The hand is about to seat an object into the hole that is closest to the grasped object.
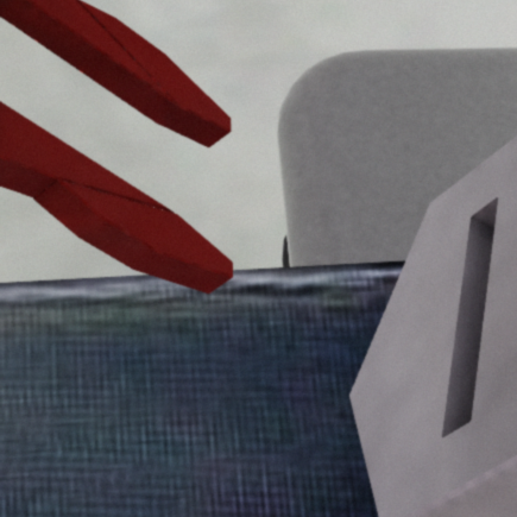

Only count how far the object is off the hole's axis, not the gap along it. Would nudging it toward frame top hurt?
No

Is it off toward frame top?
No

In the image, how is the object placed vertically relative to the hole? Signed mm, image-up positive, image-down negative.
-1 mm

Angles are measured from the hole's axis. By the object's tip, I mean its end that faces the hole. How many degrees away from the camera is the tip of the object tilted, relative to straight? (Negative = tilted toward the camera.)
12°

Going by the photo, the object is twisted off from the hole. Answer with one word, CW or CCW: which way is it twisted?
CCW

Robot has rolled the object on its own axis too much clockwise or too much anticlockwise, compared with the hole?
anticlockwise

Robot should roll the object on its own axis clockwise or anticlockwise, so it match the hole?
clockwise

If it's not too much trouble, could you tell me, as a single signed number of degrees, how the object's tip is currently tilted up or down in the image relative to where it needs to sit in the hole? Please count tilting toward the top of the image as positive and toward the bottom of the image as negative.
-8°
